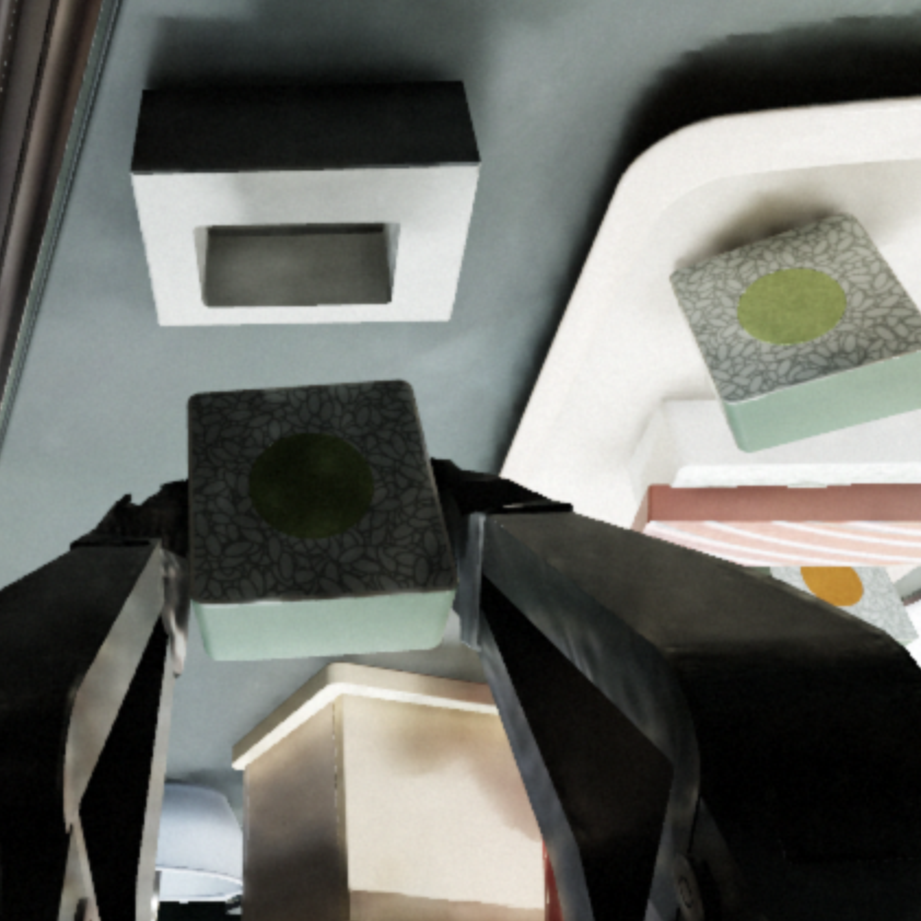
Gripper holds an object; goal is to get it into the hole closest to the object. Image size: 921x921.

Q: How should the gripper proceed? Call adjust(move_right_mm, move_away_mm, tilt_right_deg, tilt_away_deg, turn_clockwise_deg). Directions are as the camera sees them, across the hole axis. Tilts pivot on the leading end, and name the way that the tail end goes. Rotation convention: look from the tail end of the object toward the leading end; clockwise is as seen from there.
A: adjust(0.1, -2.5, -3, 0, 1)
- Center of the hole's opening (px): (296, 267)
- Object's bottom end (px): (299, 419)
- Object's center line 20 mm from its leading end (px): (309, 523)
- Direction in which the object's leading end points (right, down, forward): [-0.04, -0.79, 0.62]
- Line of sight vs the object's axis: 55°
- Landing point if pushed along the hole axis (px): (296, 276)
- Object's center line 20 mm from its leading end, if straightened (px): (301, 523)
